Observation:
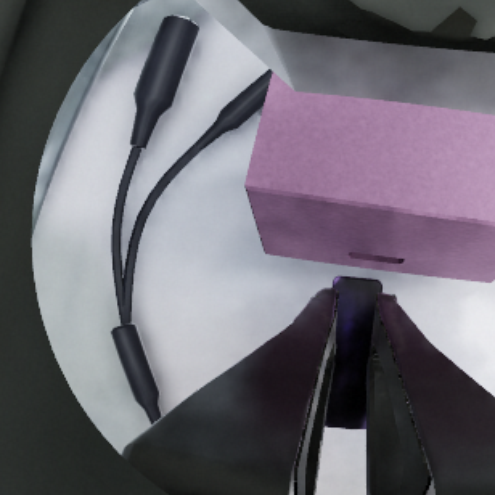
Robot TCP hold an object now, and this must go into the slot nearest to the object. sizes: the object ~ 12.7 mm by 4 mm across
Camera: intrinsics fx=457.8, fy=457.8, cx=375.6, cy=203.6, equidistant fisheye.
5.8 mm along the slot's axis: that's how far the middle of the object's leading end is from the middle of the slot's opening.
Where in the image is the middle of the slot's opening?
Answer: [376, 258]
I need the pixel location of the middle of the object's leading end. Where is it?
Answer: [358, 277]
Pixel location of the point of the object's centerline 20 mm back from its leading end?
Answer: [350, 356]
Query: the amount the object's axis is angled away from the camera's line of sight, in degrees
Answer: 86
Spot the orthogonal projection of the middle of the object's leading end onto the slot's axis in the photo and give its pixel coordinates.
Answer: [373, 280]
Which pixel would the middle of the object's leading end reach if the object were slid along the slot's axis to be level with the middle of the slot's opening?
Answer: [360, 255]
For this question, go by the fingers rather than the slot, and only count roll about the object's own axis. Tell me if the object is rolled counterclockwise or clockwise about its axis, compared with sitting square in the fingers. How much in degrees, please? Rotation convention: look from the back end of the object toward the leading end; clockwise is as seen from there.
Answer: 1 deg clockwise
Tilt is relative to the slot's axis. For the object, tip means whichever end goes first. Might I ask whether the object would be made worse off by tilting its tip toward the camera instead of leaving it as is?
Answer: Yes
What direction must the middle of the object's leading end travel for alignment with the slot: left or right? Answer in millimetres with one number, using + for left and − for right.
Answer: -4.0
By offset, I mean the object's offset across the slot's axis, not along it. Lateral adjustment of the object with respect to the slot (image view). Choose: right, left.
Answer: Right
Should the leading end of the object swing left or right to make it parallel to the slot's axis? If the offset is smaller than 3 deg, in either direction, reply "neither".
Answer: neither
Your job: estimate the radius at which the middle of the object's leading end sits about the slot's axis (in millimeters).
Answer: 4.1
